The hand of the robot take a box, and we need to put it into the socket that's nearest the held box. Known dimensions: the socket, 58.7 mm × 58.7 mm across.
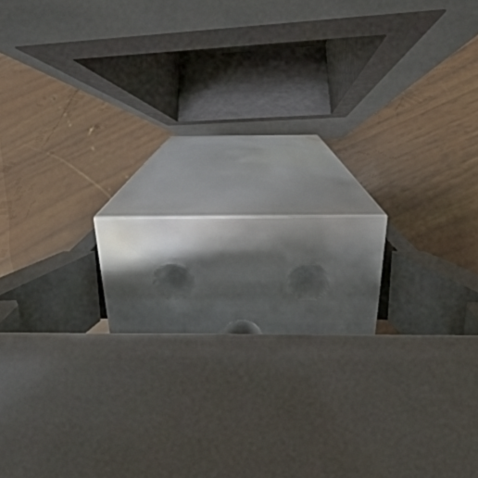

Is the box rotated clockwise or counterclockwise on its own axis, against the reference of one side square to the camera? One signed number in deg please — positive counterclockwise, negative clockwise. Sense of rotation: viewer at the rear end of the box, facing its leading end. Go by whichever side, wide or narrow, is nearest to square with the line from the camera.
+1.4

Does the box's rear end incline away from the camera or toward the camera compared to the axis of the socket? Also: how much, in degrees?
Away, 25.4°

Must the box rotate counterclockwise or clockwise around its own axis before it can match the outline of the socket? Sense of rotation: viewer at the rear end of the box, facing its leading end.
Counterclockwise

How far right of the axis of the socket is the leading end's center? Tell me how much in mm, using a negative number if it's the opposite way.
-0.1

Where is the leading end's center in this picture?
x=242, y=162

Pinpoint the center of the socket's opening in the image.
x=241, y=95

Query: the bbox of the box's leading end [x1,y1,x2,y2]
[91, 134, 389, 217]

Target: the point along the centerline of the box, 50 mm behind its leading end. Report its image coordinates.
x=244, y=316

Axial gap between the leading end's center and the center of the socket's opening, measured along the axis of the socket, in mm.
18.7 mm

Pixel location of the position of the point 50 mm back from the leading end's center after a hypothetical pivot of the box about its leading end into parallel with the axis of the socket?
x=246, y=381
